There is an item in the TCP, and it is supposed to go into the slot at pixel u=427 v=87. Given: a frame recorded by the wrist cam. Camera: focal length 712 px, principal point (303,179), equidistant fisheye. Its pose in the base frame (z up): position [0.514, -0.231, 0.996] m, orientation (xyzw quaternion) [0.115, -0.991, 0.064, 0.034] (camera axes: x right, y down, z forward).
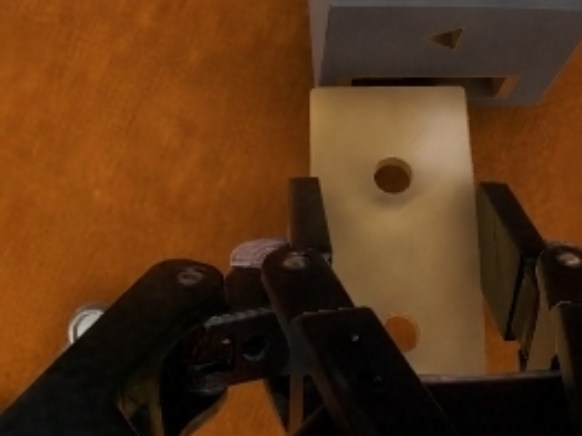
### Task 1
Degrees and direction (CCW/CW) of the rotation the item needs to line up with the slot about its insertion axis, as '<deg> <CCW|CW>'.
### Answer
5 CW
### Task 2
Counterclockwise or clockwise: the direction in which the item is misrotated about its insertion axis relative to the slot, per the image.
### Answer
counterclockwise
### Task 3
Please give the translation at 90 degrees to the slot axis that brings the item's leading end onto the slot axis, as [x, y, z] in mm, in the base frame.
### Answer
[-10.6, -3.0, 0.6]
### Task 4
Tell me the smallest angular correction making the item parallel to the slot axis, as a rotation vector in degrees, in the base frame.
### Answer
[2, 0, 3]
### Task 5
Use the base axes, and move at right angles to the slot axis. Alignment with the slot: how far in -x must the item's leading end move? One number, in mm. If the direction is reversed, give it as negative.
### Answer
11
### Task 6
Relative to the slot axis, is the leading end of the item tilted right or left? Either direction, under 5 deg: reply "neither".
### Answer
neither
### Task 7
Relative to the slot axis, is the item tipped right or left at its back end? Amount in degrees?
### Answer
left, 3 deg
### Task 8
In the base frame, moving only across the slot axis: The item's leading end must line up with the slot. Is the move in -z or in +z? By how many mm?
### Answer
+z, 1 mm
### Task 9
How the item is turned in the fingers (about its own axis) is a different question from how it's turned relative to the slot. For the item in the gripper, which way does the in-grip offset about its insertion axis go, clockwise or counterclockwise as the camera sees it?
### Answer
counterclockwise
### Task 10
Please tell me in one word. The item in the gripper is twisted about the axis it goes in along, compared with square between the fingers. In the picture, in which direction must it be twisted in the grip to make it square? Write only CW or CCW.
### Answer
CW
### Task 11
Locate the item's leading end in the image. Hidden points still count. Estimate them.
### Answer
(386,94)
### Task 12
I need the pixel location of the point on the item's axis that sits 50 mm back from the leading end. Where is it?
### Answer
(395,283)
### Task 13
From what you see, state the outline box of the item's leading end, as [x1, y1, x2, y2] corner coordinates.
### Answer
[310, 85, 464, 103]
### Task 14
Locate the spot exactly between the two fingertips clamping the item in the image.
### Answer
(392,217)
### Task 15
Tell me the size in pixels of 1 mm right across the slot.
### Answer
3.8
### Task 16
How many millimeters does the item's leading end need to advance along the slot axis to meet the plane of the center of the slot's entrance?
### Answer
2 mm
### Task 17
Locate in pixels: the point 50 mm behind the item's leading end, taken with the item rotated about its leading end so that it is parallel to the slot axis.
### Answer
(406,281)
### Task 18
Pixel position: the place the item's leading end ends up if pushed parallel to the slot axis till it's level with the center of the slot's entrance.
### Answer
(386,88)
